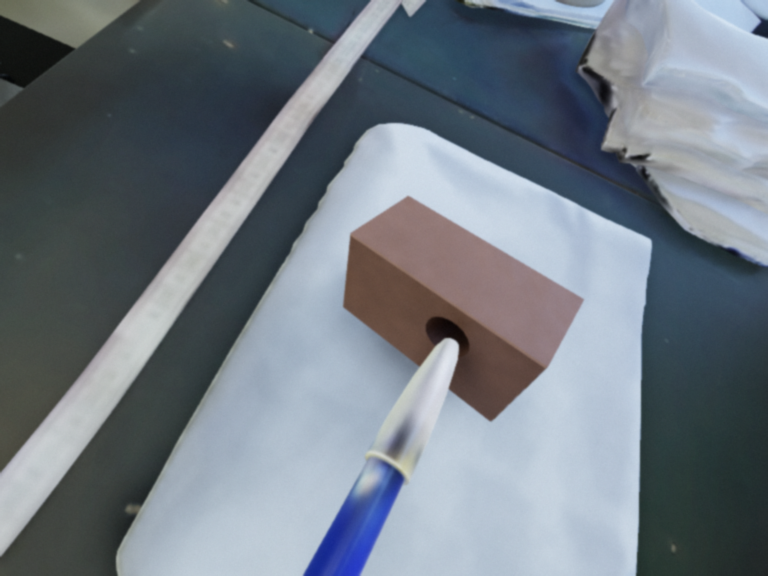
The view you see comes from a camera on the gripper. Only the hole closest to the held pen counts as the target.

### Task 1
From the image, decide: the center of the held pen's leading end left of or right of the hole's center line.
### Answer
right
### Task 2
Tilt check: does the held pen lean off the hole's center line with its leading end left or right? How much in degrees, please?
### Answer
left, 9°
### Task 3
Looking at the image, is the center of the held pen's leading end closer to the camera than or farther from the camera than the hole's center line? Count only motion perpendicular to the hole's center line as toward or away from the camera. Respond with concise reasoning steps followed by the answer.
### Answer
Leading end at (451, 342), hole at (446, 337)
Gap along the axis ≈ 3.4 mm
Pushed straight in, it lands at (457, 334)
Its miss has a component of 9.1 px closer to the camera
Scale that way ≈ 2.23 px/mm
Offset = 9.1 / 2.23 = 4.1 mm
Answer: closer
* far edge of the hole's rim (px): (437, 348)
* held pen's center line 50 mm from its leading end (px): (347, 544)
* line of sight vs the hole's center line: 53°
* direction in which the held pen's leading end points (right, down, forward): [0.48, -0.59, 0.65]
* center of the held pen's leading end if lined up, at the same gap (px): (440, 344)
